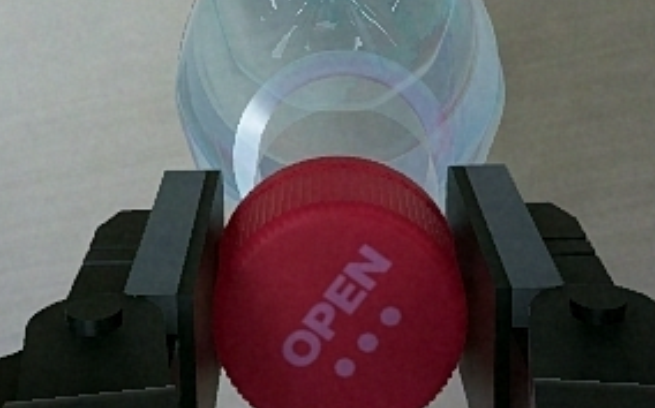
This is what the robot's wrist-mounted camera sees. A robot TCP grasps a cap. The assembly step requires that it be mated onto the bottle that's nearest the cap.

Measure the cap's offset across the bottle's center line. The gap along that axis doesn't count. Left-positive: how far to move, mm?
-1.5 mm

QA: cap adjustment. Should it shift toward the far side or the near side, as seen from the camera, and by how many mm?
Near side, 2.4 mm

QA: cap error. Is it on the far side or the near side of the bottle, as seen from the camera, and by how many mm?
Far side, 2.4 mm

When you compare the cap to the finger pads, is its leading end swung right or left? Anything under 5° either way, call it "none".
none

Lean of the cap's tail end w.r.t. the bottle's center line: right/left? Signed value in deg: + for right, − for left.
0.5
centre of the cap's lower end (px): (337, 270)
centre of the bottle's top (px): (343, 159)
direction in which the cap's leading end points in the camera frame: [-0.02, -0.18, 0.98]
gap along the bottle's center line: 32.4 mm
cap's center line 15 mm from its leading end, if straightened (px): (339, 328)
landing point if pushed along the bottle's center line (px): (333, 175)
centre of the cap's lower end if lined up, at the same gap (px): (348, 250)
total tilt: 0.8°
